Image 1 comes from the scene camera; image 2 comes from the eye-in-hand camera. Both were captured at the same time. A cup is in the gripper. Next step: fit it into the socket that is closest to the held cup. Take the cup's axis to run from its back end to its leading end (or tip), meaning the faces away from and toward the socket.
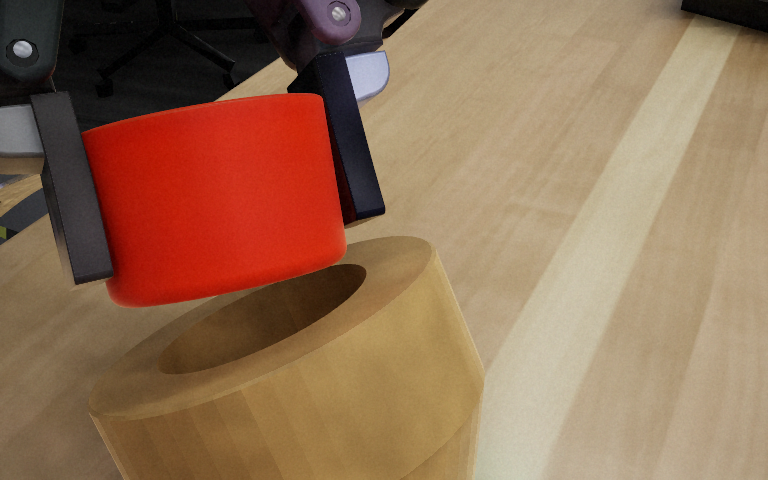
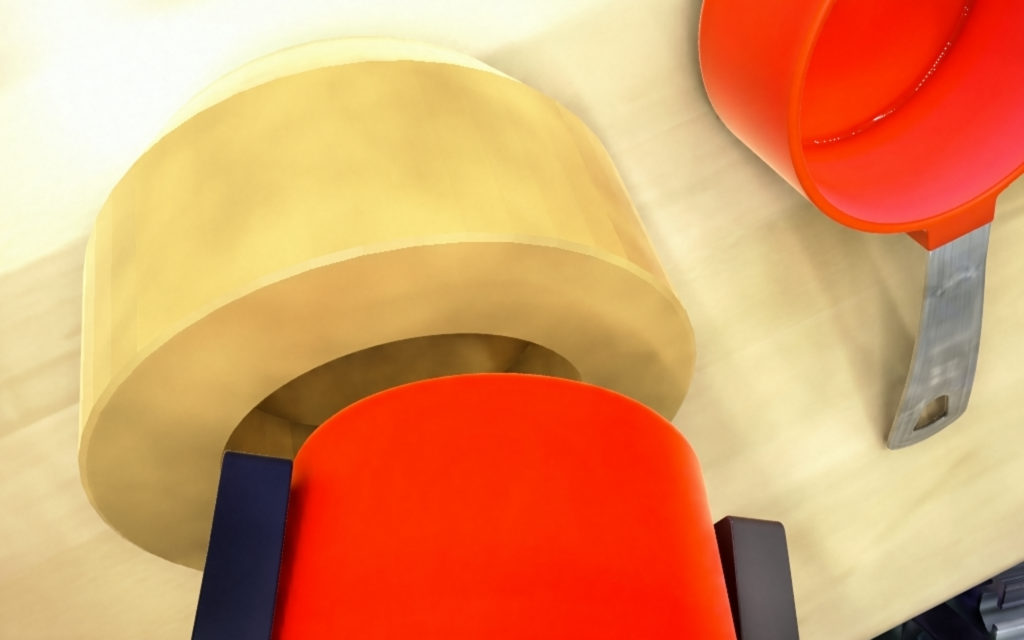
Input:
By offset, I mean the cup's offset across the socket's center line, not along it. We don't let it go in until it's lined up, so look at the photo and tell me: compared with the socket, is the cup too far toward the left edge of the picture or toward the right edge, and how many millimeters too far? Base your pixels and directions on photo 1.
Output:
Toward the left edge, 2.7 mm
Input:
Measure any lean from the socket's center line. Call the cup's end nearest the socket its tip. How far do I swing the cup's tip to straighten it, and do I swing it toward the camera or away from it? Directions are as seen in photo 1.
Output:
7°, away from the camera
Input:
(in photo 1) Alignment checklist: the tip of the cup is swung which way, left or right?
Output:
left
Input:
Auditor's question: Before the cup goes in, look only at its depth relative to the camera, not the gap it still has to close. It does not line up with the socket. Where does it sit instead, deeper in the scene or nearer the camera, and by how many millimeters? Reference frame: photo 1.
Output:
Nearer the camera, 13.9 mm
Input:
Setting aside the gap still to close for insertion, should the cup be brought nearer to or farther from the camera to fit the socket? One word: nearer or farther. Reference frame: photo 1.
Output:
farther
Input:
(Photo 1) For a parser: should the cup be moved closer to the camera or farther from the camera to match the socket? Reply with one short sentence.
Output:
It should be moved farther from the camera.
